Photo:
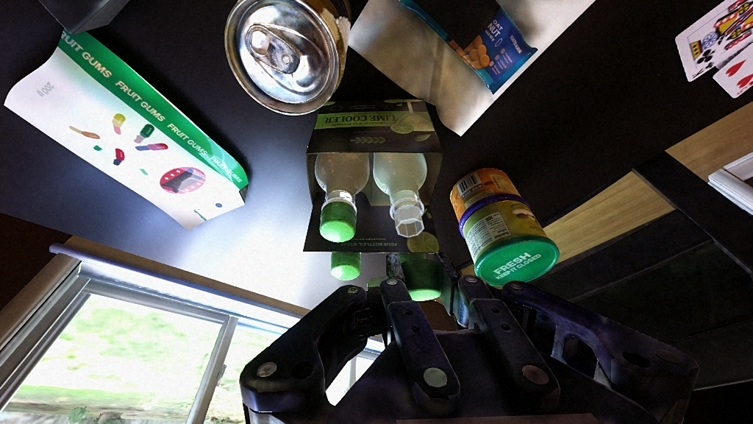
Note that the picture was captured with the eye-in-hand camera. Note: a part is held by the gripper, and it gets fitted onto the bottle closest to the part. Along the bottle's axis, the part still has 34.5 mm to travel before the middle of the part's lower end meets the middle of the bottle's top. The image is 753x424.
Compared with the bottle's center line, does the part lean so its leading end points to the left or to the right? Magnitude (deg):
3° right

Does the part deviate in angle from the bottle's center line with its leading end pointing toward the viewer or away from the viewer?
Toward

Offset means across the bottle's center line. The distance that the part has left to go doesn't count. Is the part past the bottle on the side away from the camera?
No

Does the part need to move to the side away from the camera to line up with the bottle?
Yes

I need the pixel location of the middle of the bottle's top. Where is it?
(410, 228)

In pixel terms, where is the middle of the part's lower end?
(417, 267)

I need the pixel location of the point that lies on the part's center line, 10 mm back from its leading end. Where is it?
(418, 283)

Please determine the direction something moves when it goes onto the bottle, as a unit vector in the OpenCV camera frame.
[-0.04, -0.70, 0.71]

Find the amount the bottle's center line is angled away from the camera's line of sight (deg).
49

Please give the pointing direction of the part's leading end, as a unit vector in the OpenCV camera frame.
[-0.03, -0.83, 0.55]

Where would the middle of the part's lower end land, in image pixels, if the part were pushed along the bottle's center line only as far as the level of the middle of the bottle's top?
(409, 226)

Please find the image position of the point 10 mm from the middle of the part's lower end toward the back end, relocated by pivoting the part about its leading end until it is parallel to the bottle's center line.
(419, 281)
